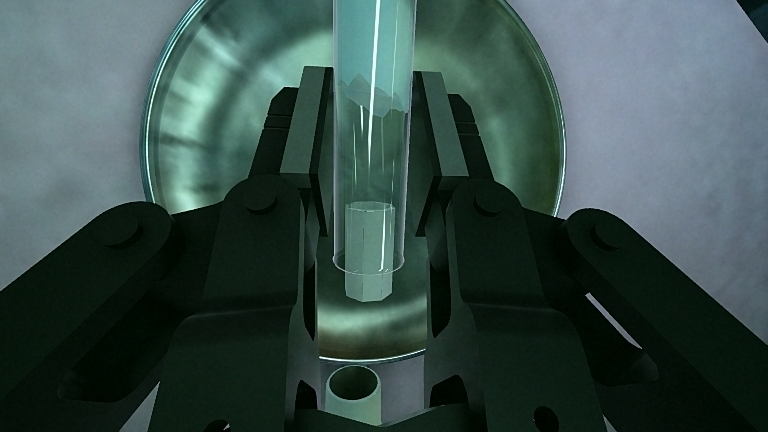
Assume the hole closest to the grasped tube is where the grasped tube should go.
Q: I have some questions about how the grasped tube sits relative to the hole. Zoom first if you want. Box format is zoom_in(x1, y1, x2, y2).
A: zoom_in(190, 92, 530, 432)
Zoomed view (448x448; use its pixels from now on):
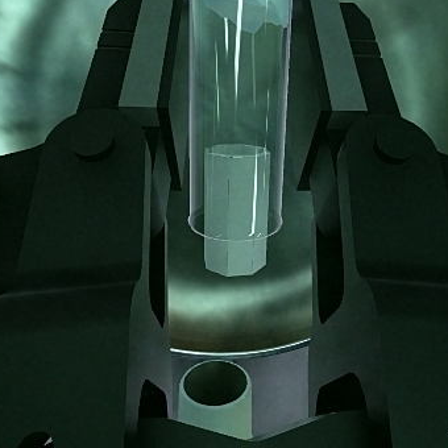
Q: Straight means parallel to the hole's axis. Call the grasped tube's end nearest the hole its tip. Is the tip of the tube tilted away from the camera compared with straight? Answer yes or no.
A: yes
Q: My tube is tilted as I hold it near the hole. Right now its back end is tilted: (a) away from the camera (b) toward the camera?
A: b
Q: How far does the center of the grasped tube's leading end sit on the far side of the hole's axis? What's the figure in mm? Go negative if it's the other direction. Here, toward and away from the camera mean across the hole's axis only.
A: -3
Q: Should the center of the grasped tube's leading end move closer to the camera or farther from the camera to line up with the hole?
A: farther
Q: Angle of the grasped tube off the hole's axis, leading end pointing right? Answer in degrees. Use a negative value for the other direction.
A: 0
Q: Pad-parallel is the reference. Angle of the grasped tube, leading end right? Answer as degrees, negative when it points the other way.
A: 0
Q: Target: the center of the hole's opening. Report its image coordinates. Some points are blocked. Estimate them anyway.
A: (215, 381)
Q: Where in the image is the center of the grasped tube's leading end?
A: (234, 260)
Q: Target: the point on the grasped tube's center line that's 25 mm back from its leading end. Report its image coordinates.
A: (237, 155)
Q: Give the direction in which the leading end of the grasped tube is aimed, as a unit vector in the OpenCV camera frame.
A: [-0.03, 0.97, 0.24]
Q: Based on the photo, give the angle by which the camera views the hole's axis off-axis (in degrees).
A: 52
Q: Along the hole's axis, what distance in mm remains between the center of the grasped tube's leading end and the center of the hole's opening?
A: 34 mm
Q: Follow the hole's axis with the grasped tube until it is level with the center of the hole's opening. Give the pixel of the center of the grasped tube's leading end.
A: (231, 390)
